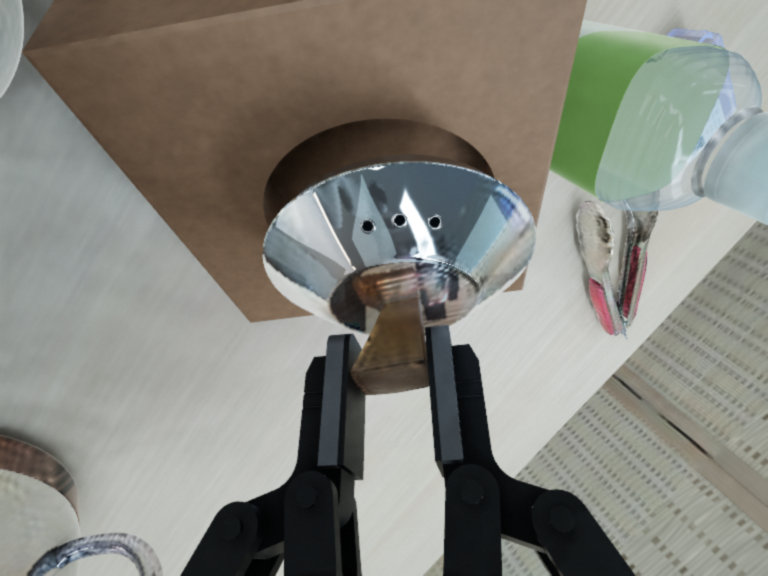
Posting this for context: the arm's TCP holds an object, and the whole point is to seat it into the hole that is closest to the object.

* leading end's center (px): (397, 244)
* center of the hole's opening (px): (381, 215)
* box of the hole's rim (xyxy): [263, 118, 496, 278]
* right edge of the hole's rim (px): (495, 205)
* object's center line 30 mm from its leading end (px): (406, 332)
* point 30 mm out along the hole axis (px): (386, 286)
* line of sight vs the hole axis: 49 degrees
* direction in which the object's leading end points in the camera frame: [-0.06, -0.84, 0.53]
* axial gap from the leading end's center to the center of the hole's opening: 23.4 mm
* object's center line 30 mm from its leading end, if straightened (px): (406, 332)
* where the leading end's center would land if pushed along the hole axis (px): (392, 188)
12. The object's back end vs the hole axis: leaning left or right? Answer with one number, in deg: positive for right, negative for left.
0
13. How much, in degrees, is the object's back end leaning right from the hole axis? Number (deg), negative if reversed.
0
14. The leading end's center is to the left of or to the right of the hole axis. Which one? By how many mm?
right, 4.7 mm
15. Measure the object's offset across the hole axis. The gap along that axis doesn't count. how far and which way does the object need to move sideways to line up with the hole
4.7 mm left
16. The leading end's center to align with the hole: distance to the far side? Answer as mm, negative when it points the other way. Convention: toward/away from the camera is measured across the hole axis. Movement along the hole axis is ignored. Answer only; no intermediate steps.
12.7
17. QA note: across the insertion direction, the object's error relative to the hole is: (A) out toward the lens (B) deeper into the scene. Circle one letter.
A
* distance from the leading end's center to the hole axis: 13.6 mm
